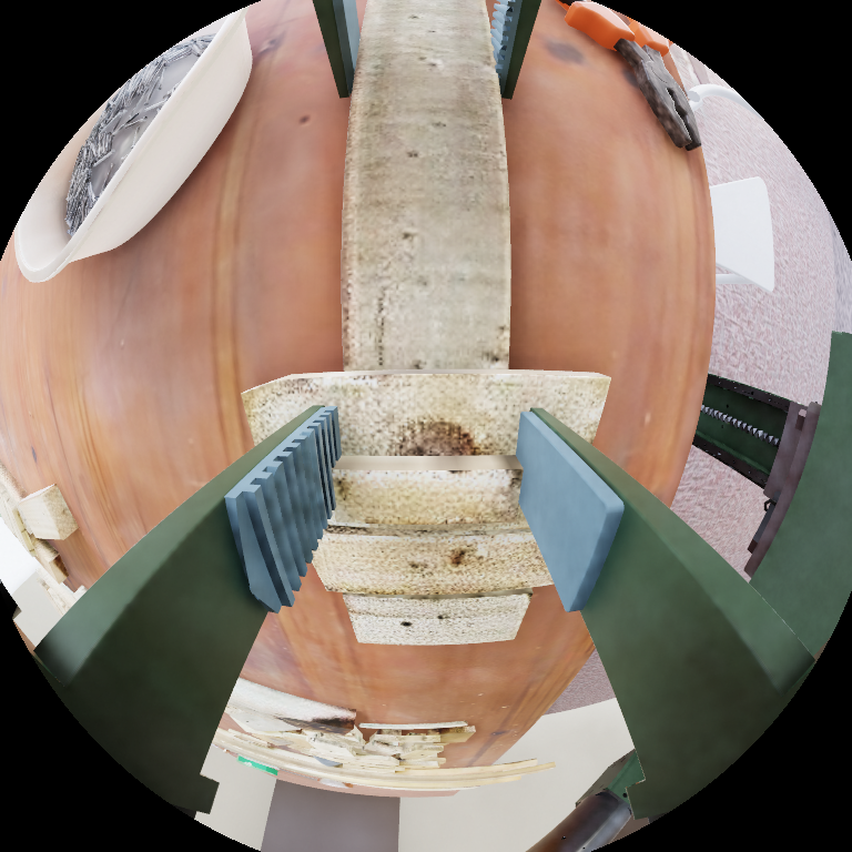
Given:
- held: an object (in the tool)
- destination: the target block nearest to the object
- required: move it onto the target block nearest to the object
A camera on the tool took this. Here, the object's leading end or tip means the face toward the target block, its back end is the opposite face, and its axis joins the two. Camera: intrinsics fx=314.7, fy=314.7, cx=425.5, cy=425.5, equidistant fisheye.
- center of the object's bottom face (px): [426, 482]
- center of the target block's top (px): [426, 463]
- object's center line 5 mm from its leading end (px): [426, 491]
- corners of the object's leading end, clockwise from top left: [335, 454], [516, 454], [510, 504], [342, 505]
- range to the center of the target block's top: 8.7 cm
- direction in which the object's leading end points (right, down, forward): [0.00, -0.33, 0.94]
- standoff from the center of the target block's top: 2 mm
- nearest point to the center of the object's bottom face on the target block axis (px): [426, 466]
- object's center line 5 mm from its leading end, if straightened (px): [426, 491]

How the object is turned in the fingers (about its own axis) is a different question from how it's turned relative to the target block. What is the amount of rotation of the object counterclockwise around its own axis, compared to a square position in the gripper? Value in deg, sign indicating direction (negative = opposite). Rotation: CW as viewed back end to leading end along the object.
1

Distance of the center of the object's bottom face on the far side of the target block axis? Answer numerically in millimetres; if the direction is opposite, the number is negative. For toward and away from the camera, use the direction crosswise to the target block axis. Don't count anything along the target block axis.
5

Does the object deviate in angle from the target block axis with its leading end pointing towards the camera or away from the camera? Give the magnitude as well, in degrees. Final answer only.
1° towards
